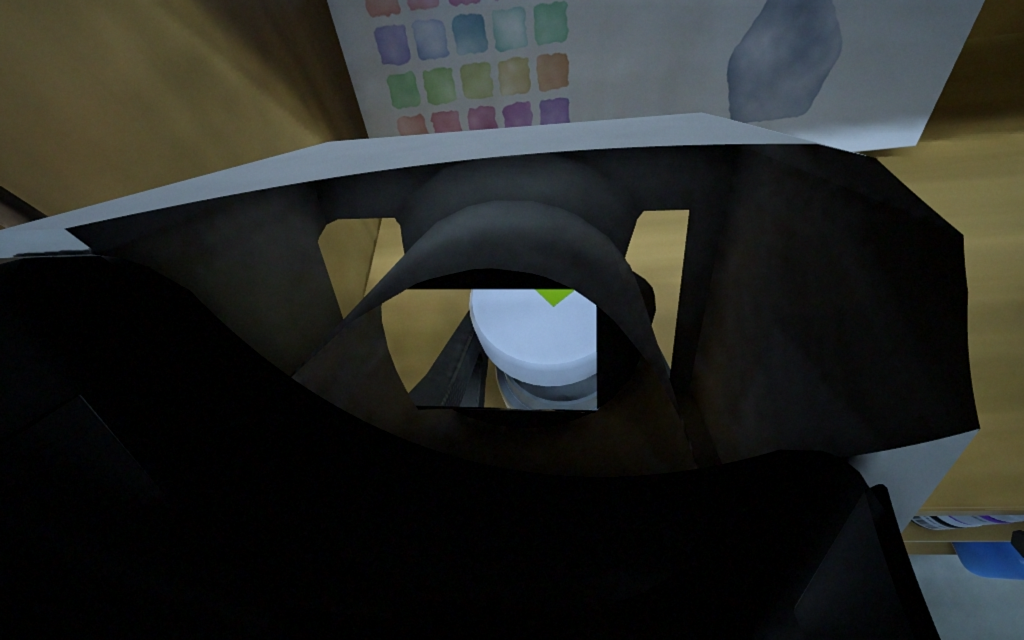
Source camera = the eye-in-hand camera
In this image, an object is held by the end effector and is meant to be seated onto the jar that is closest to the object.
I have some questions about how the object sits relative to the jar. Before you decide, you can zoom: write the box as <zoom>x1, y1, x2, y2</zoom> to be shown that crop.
<zoom>430, 170, 710, 450</zoom>
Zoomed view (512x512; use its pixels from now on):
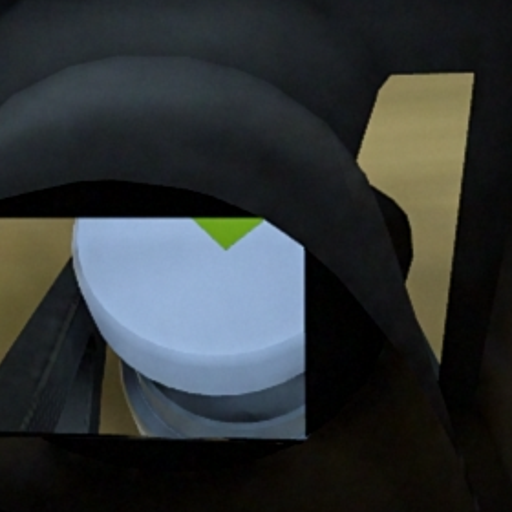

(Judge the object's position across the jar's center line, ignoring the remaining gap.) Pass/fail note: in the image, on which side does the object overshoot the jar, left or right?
Left

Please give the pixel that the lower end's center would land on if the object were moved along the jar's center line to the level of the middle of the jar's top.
(221, 297)

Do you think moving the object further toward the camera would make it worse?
No

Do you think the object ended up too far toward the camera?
No

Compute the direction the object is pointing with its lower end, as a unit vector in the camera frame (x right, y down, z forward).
[0.12, 0.48, 0.87]

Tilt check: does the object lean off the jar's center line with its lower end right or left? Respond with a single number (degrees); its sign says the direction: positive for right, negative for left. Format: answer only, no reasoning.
0

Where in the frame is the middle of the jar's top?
(238, 319)

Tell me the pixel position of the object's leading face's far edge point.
(215, 159)

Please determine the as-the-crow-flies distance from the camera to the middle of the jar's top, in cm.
13.1 cm

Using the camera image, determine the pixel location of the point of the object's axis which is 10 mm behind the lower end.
(217, 236)

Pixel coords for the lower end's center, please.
(219, 267)

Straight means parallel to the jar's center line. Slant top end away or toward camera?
away

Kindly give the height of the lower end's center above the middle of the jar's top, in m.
0.0108

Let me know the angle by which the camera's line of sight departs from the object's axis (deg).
29
